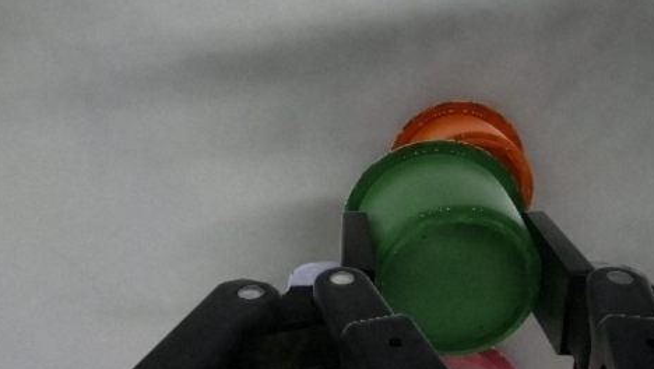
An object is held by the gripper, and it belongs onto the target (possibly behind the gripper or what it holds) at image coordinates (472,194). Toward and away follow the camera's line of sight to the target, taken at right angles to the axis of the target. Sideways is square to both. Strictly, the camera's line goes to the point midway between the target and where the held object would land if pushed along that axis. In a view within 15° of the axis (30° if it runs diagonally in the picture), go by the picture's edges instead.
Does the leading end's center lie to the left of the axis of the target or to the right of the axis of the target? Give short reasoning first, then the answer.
Leading end at [432, 225], target at [472, 194]
Gap along the axis ≈ 18.5 mm
Pushed straight on, it lands at [425, 205]
Its miss has a component of 47.2 px to the left
Scale that way ≈ 3.08 px/mm
Offset = 47.2 / 3.08 = 15.3 mm
Answer: Left
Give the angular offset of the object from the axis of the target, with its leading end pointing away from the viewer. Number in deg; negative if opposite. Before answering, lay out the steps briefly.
Leading end at [432, 225]
30 mm back along its center line: [450, 275]
If it were straight, that would be at [449, 267]
The difference has a component of 8.4 px away from the viewer
At about 3.59 px/mm, that's 8.4 / 3.59 = 2.3 mm
Its tail end leans asin(2.3 / 30) = 4° that way, so its leading end points toward the viewer
Answer: -4
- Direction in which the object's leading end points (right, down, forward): [0.01, -0.37, 0.93]
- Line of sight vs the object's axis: 27 degrees
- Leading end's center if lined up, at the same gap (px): [485, 213]
